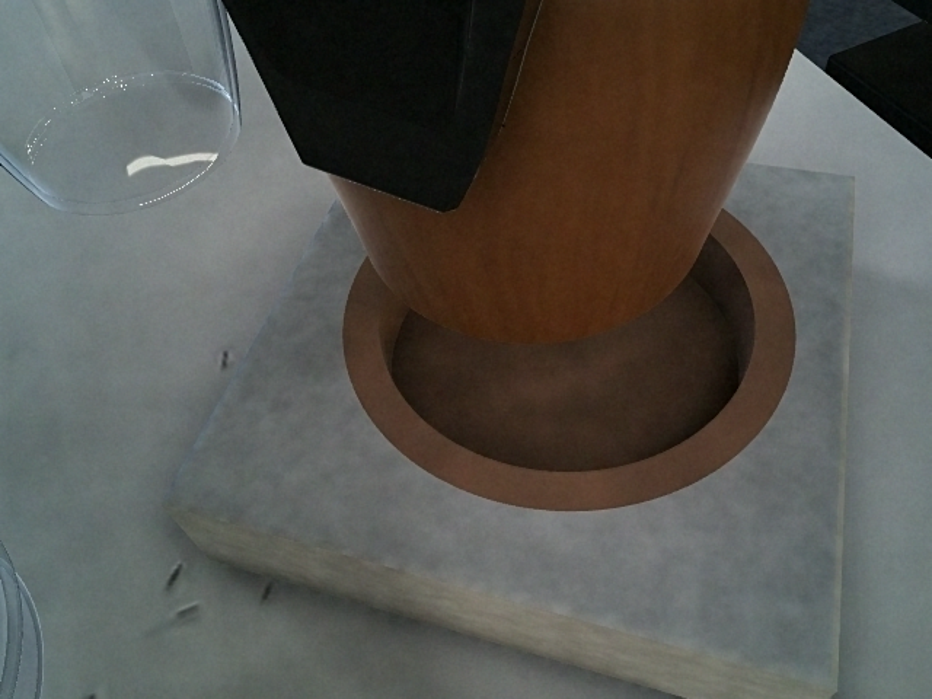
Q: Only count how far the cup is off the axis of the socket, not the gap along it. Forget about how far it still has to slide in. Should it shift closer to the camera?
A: Yes
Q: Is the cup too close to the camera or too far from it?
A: Too far
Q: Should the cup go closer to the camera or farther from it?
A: Closer
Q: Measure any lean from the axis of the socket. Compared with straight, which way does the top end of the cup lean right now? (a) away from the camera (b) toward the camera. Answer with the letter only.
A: b
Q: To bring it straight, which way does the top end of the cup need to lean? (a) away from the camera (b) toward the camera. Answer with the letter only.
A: a
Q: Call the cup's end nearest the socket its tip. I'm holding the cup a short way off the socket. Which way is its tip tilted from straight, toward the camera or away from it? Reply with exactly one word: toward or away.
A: away
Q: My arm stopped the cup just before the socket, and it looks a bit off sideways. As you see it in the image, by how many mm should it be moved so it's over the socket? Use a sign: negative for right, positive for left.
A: -6.0 mm
